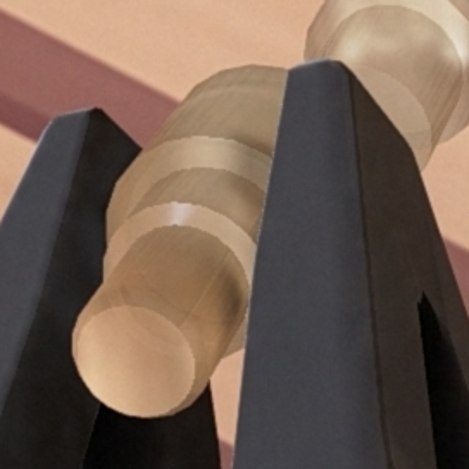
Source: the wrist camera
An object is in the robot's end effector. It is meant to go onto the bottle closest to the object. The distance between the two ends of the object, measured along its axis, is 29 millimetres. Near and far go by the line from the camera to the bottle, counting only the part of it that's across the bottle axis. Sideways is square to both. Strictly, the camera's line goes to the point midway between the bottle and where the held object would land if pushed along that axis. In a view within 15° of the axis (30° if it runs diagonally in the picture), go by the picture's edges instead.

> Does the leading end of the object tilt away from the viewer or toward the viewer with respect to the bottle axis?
Away
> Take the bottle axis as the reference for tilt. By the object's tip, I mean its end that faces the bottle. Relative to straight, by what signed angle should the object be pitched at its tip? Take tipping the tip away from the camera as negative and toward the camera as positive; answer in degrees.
+6°
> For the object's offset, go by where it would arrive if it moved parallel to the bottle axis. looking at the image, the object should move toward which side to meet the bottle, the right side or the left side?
the right side
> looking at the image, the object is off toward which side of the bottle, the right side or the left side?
the left side
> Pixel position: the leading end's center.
(265, 162)
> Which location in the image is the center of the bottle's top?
(358, 132)
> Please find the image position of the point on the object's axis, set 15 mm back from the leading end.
(204, 255)
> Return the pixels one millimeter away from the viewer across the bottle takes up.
12.4
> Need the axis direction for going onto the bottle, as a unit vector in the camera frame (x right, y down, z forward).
[0.26, -0.42, 0.87]
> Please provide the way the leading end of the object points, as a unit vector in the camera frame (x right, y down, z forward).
[0.21, -0.33, 0.92]
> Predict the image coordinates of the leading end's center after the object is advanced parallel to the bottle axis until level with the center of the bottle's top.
(292, 119)
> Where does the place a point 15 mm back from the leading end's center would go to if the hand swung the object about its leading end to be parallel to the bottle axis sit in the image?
(192, 275)
